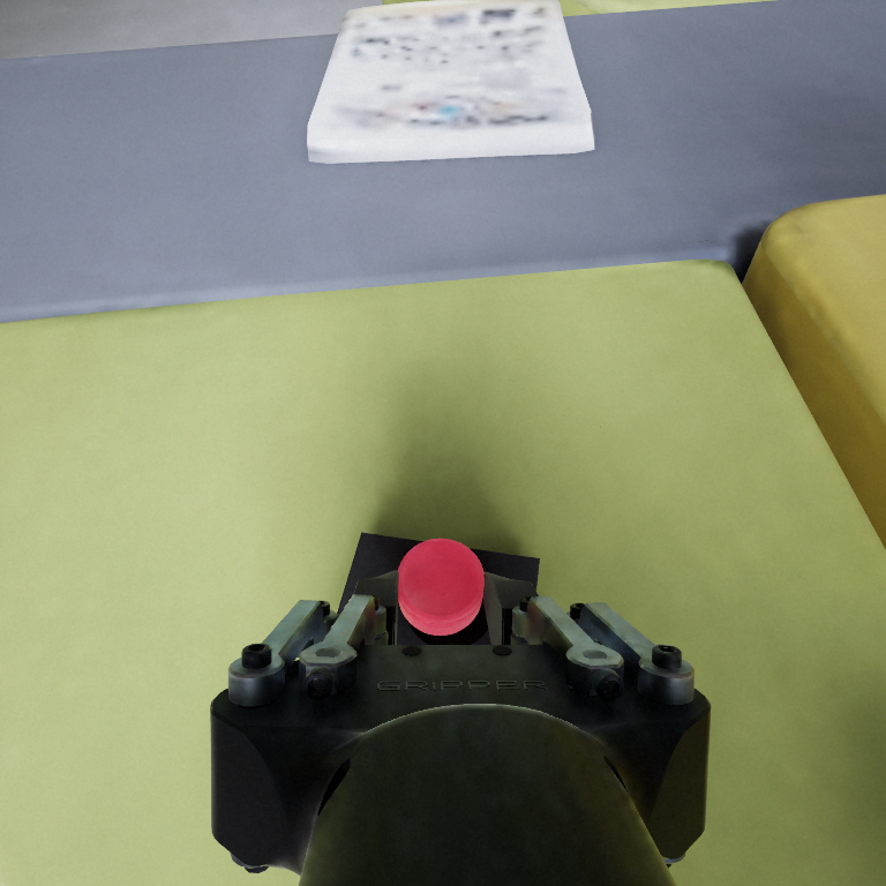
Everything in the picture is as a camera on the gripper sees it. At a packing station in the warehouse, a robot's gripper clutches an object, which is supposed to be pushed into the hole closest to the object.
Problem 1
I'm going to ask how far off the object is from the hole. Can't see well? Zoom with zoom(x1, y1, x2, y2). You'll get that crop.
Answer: zoom(300, 490, 520, 710)
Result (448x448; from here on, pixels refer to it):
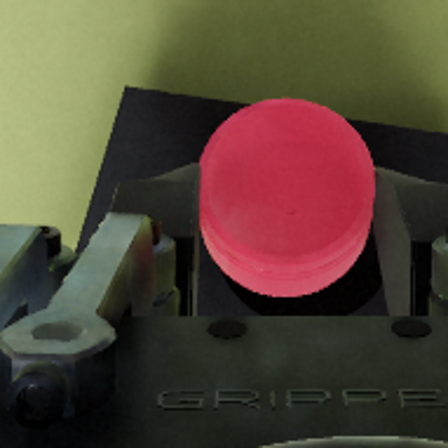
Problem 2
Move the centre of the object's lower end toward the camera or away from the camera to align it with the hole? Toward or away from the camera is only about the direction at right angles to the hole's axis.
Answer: toward
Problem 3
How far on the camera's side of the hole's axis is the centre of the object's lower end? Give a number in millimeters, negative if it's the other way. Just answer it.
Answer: -0.9
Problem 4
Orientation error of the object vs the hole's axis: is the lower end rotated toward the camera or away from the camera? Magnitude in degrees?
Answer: 1 deg away
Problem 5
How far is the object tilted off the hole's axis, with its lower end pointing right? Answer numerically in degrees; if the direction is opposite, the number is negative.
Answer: -4
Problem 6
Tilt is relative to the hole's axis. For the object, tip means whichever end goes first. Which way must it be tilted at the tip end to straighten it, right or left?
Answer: right
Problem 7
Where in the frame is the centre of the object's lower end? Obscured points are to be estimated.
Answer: x=284, y=217
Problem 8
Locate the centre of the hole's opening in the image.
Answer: x=305, y=233
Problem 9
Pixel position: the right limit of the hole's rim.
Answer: x=396, y=223
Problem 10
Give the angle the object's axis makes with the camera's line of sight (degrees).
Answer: 23
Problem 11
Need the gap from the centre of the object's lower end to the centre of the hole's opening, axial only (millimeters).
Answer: 6.6
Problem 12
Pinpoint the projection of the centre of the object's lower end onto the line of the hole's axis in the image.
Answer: x=304, y=220
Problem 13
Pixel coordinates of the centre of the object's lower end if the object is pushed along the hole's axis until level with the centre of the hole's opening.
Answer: x=286, y=231
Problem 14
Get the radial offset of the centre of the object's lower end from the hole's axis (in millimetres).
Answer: 3.7
